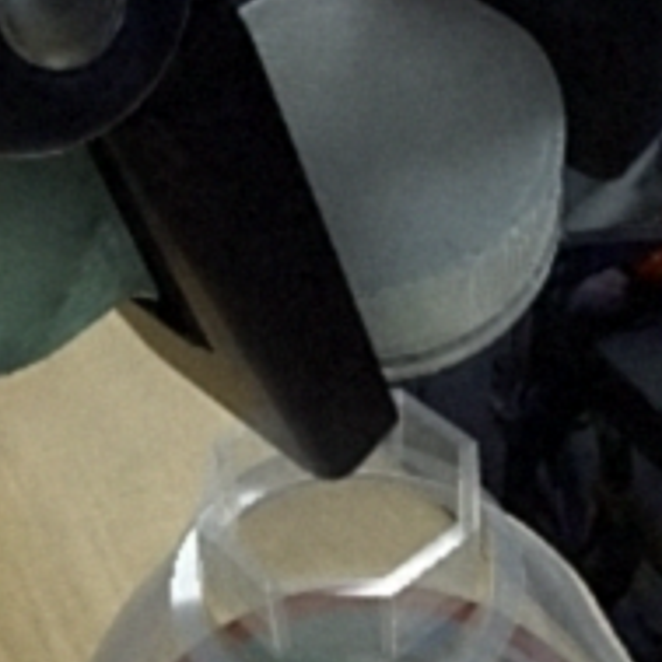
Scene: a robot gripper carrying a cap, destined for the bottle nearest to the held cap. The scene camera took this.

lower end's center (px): (373, 215)
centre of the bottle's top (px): (339, 481)
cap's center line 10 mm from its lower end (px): (363, 136)
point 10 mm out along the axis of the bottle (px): (331, 387)
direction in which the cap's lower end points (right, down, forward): [0.07, 0.37, 0.93]
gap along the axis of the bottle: 15.6 mm
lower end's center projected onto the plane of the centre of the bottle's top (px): (379, 365)
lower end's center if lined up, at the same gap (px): (326, 327)
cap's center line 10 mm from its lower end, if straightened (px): (369, 96)

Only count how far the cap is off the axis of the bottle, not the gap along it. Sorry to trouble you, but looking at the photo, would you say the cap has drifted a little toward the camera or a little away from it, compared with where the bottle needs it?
away

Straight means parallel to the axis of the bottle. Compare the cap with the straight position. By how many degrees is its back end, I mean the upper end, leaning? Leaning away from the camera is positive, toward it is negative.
-24°

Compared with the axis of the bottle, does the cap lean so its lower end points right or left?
right

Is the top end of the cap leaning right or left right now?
Left

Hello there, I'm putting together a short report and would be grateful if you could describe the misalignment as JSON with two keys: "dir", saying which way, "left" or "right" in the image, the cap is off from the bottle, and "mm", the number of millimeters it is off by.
{"dir": "right", "mm": 3.9}
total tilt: 25 deg
